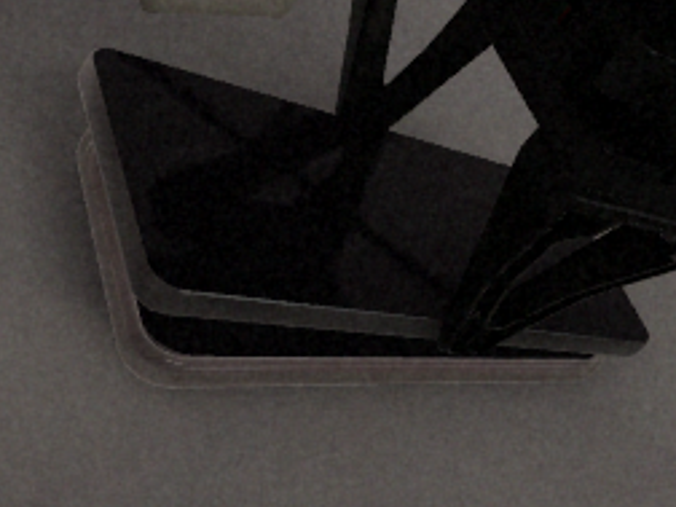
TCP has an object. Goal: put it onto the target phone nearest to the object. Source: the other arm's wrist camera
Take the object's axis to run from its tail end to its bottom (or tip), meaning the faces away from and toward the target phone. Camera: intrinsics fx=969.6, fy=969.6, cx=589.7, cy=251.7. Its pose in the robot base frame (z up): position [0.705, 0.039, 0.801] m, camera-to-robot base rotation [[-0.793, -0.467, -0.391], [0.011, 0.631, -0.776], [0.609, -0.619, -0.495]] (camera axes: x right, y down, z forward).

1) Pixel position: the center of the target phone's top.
(384, 255)

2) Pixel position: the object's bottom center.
(401, 237)

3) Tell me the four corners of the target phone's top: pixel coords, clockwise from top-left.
(90, 116), (524, 193), (609, 361), (147, 359)

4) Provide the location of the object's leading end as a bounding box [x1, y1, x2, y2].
[70, 66, 639, 360]

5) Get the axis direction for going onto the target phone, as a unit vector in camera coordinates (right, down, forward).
[-0.61, 0.62, 0.49]

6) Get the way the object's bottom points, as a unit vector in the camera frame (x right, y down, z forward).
[-0.64, 0.64, 0.42]

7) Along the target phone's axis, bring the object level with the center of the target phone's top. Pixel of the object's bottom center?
(386, 256)

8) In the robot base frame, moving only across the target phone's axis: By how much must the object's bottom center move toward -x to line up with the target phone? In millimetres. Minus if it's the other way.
-1

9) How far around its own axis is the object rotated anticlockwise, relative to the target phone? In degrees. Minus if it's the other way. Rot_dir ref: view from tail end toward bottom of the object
0

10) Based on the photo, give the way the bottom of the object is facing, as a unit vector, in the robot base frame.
[0.04, 0.08, -1.00]

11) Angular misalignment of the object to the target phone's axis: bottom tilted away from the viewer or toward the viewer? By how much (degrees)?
Toward, 5 degrees

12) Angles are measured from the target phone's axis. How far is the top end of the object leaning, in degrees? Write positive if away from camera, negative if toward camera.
+5°

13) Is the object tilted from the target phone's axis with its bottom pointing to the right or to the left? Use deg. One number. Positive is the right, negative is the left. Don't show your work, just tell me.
-1

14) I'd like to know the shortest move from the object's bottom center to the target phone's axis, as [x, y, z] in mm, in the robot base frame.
[0.7, -0.1, 0.0]

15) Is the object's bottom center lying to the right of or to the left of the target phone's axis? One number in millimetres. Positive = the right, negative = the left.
1
